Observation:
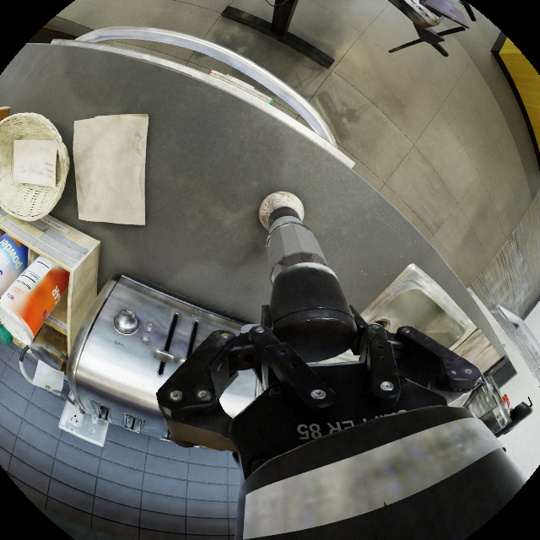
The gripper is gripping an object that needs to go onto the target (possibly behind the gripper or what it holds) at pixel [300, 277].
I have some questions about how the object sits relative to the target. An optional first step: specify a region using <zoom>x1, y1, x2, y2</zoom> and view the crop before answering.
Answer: <zoom>210, 200, 390, 380</zoom>
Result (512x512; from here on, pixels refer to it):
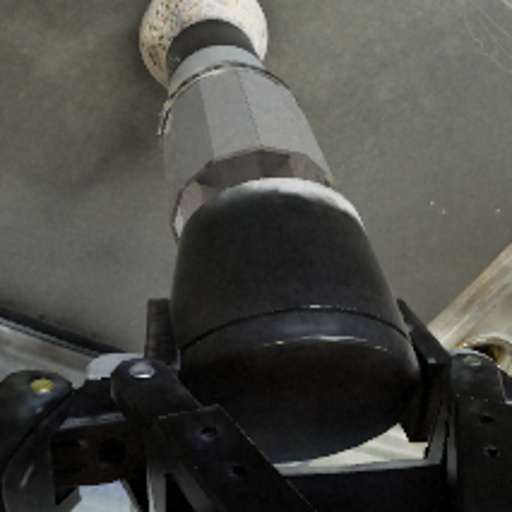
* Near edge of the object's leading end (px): (252, 178)
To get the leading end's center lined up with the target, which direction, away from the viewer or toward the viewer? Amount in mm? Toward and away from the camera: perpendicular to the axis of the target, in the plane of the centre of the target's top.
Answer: 0.1 mm away
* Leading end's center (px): (271, 244)
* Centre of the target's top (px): (256, 219)
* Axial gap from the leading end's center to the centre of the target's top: 12.2 mm
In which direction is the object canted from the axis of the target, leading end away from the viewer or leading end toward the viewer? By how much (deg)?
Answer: 6° toward
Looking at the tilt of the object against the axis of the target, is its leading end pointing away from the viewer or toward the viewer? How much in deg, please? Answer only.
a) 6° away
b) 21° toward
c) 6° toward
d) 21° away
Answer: c
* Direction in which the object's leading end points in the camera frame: [0.01, -0.69, 0.72]
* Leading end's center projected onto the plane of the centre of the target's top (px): (263, 217)
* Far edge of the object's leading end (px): (285, 299)
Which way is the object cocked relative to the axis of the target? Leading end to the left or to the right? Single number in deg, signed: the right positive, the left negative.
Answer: 6
